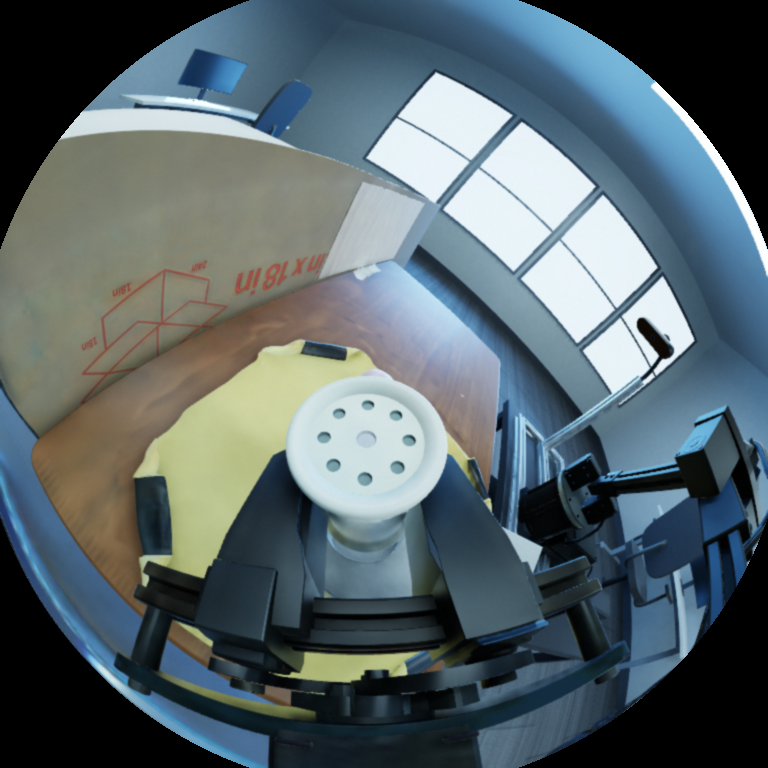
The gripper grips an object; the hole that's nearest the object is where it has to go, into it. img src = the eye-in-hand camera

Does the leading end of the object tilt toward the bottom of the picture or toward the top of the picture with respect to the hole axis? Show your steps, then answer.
Leading end at [367, 509]
30 mm back along its center line: [366, 476]
If it were straight, that would be at [369, 480]
The difference has a component of 4.2 px toward the top of the picture
At about 3.87 px/mm, that's 4.2 / 3.87 = 1.1 mm
Its back end leans asin(1.1 / 30) = 2° that way, so its leading end points toward the bottom of the picture
Answer: Down

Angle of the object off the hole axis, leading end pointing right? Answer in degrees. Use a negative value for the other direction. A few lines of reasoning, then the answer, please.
Leading end at [367, 509]
30 mm back along its center line: [366, 476]
If it were straight, that would be at [369, 480]
The difference has a component of 2.9 px left
At about 4.19 px/mm, that's 2.9 / 4.19 = 0.7 mm
Its back end leans asin(0.7 / 30) = 1° that way, so its leading end points right
Answer: 1
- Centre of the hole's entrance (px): [365, 522]
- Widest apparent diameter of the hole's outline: 82 px
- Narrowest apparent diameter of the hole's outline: 77 px
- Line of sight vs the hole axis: 11°
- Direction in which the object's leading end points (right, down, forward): [-0.05, 0.66, 0.75]

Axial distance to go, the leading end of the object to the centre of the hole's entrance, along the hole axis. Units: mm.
Hard to tell from nearly end-on: probably 20 to 33 mm. A side view would settle it.
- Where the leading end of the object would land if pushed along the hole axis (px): [366, 522]
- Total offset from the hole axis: 0.4 mm
